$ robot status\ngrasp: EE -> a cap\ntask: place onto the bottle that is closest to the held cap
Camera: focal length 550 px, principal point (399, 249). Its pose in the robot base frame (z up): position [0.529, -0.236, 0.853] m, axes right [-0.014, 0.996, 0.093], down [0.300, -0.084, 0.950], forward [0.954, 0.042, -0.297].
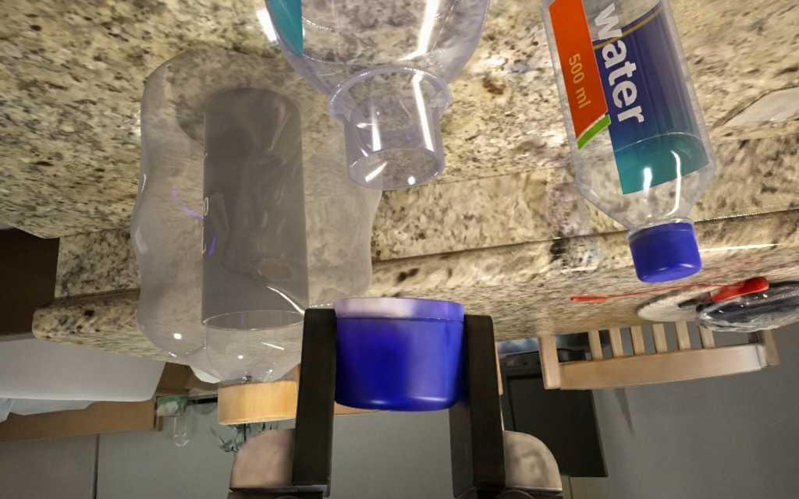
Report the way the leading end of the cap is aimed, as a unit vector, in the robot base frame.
[-0.13, 0.12, -0.98]
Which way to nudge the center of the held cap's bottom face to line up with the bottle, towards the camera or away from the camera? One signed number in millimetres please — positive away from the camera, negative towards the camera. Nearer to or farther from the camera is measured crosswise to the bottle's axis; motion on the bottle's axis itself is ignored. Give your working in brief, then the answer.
Leading end at (398, 302), bottle at (396, 169)
Gap along the axis ≈ 35.0 mm
Pushed straight on, it lands at (385, 167)
Its miss has a component of 3.1 px towards the camera
Scale that way ≈ 1.71 px/mm
Offset = 3.1 / 1.71 = 1.8 mm
So: 1.8
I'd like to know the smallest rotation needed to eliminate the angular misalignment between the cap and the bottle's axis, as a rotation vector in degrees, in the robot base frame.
[-7, -7, 0]
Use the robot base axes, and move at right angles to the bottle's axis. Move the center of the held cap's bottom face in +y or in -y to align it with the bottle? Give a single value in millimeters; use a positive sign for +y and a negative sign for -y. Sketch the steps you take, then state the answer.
Move right ≈ 2.8 mm, along [-0.04, 1.00, 0.00]
Move away from the camera ≈ 1.8 mm, along [1.00, 0.04, 0.00]
y: 2.8 × 1.0 + 1.8 × 0.04 = 2.9 mm
So: 2.9
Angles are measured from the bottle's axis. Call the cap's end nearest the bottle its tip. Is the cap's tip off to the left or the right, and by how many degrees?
The right, 7°
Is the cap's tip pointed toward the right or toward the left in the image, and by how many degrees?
Toward the right, 7°
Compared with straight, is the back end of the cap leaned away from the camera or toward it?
Away from the camera
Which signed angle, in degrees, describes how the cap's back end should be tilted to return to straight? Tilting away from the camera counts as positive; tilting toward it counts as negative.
-7°
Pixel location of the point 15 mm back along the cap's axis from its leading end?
(395, 368)
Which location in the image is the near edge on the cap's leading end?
(395, 296)
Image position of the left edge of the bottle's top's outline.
(347, 174)
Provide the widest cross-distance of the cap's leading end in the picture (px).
132
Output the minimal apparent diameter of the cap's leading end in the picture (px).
11
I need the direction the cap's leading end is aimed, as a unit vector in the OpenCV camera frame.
[0.03, -0.98, 0.18]
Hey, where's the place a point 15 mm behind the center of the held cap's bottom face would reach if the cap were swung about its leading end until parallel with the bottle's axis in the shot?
(404, 367)
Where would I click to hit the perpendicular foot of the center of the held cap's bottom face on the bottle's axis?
(409, 303)
